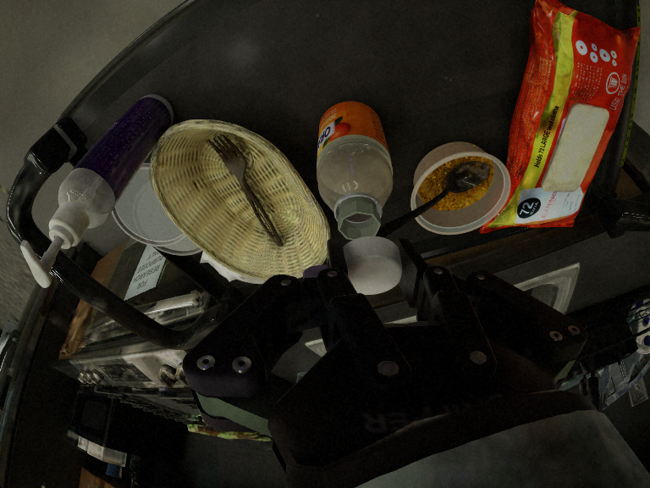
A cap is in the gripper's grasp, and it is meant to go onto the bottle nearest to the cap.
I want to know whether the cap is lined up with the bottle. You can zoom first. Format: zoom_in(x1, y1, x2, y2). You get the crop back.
zoom_in(300, 150, 450, 300)
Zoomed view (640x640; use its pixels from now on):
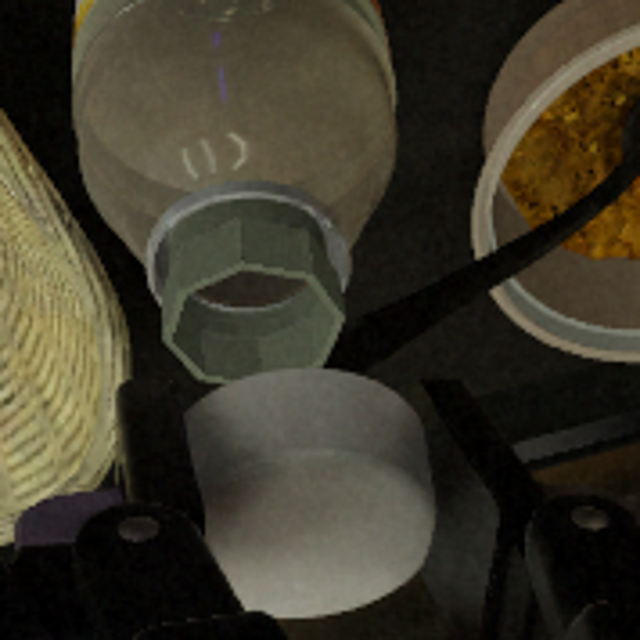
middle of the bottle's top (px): [254, 330]
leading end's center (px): [294, 458]
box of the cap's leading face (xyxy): [162, 366, 426, 538]
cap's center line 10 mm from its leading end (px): [300, 521]
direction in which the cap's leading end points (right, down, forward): [0.02, -0.74, 0.67]
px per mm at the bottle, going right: 6.4
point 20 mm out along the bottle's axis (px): [264, 429]
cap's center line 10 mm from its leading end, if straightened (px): [301, 522]
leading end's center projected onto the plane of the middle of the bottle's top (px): [271, 253]
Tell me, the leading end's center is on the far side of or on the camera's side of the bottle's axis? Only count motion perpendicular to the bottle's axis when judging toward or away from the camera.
camera's side
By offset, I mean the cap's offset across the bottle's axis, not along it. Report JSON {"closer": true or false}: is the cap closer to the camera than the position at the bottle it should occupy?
{"closer": true}
